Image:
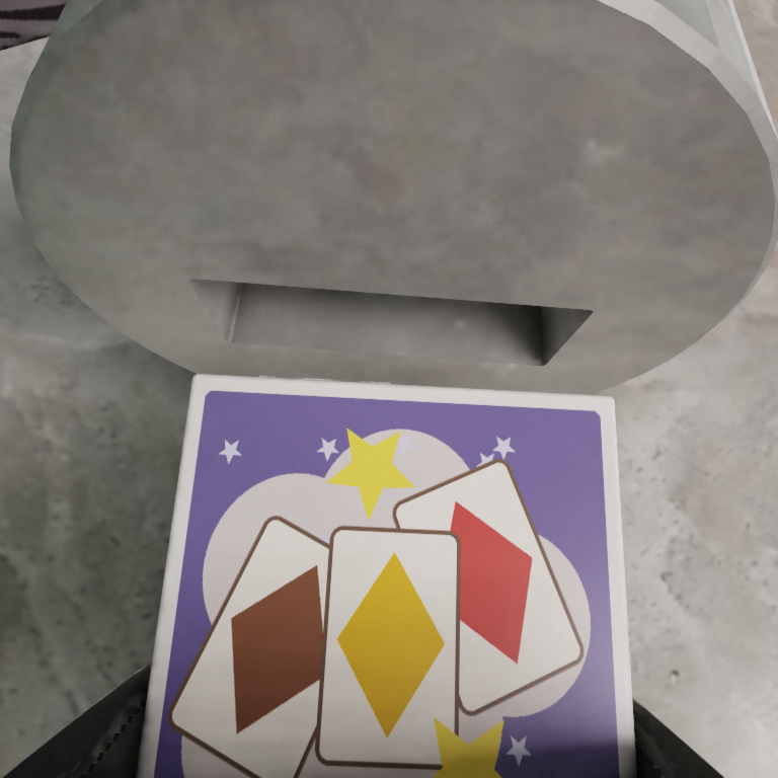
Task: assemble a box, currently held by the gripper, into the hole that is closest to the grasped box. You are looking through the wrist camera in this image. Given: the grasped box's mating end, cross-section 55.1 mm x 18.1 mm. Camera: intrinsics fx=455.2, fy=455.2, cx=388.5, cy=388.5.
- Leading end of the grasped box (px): (401, 394)
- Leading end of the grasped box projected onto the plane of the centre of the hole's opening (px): (405, 329)
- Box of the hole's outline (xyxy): [187, 278, 595, 366]
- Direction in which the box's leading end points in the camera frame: [0.05, -0.98, 0.21]
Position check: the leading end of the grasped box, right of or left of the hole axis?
Right
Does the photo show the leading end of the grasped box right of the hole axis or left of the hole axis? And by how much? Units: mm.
2.5 mm right
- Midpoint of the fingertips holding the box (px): (389, 691)
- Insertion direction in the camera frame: [0.06, -0.93, 0.36]
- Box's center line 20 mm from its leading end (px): (395, 535)
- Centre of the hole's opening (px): (389, 328)
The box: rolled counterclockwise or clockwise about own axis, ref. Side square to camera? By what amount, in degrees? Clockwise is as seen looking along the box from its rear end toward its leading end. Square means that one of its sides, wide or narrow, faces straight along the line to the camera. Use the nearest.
3 deg clockwise
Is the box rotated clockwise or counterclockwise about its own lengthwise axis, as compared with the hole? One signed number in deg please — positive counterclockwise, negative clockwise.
0
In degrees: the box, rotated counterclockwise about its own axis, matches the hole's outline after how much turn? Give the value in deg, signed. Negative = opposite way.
0
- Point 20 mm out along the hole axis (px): (381, 452)
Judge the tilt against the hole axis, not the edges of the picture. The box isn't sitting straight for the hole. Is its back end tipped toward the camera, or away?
Away
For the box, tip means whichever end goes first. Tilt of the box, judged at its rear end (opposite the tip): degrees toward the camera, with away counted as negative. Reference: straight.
-9°
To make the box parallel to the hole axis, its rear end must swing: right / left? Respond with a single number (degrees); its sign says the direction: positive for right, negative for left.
-1
